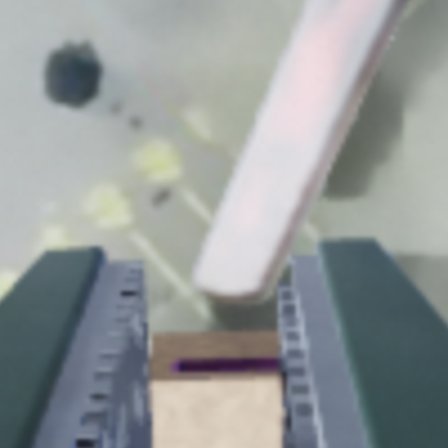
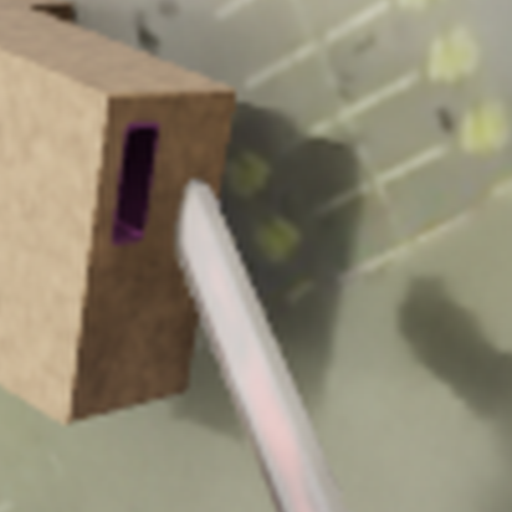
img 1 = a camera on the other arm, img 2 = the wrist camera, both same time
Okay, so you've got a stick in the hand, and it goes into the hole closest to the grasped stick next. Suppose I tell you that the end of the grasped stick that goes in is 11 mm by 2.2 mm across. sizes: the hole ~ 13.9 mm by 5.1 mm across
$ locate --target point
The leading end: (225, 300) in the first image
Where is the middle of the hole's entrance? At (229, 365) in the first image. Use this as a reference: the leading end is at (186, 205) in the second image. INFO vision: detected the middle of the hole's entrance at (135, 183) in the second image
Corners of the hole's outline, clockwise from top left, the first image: (178, 360), (280, 358), (282, 369), (177, 372)
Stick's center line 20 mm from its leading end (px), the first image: (275, 186)
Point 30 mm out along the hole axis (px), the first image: (222, 146)
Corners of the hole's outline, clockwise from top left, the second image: (127, 129), (157, 127), (142, 235), (112, 239)
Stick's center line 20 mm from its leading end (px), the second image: (232, 319)
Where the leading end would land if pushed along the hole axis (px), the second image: (135, 181)
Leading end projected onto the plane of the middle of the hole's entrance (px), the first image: (227, 365)

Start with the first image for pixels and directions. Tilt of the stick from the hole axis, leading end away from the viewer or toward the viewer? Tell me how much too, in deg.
26° away

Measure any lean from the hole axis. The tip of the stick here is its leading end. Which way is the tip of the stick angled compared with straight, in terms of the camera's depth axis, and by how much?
Away from the camera, 26°

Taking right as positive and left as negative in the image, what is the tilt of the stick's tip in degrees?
-19°

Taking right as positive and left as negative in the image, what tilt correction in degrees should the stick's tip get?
19°

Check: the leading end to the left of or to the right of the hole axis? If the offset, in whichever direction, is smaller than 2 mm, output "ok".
ok

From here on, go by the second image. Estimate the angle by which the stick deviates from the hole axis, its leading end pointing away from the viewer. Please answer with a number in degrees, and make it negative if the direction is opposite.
16

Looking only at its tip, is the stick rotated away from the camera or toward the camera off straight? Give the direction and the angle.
Away from the camera, 16°

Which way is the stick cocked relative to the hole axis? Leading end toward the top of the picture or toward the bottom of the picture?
Up

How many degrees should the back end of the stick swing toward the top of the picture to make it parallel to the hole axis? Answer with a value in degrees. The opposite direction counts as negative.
28

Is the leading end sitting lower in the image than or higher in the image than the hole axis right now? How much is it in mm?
0.2 mm higher
